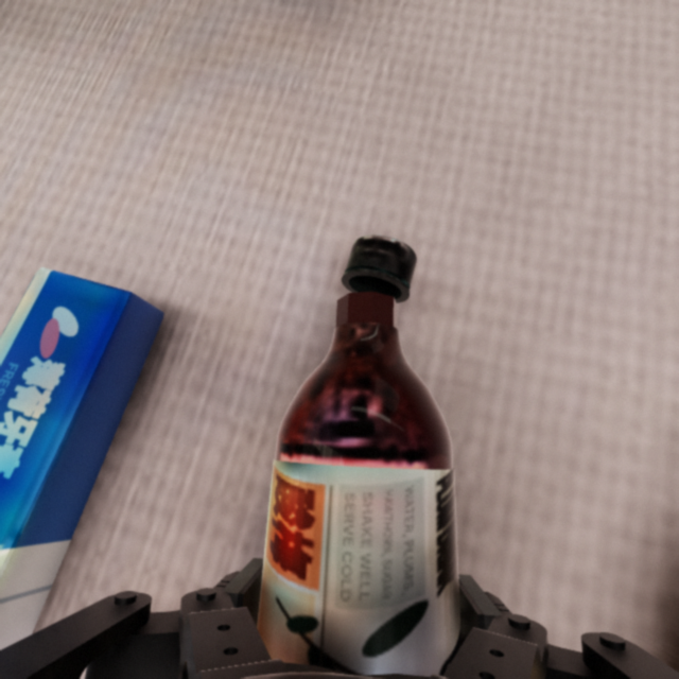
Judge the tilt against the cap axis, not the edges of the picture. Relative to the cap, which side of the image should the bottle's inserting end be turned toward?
Right

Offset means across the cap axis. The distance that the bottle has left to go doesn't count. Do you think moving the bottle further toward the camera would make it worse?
Yes

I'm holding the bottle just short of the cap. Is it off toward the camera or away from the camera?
It's off toward the camera.

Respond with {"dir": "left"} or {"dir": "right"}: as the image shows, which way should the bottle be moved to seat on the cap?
{"dir": "right"}

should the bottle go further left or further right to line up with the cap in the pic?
further right

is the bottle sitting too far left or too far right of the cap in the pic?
too far left

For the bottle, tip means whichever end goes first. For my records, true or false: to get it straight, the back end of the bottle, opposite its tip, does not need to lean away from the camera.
False

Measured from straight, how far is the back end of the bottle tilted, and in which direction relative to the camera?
2°, toward the camera
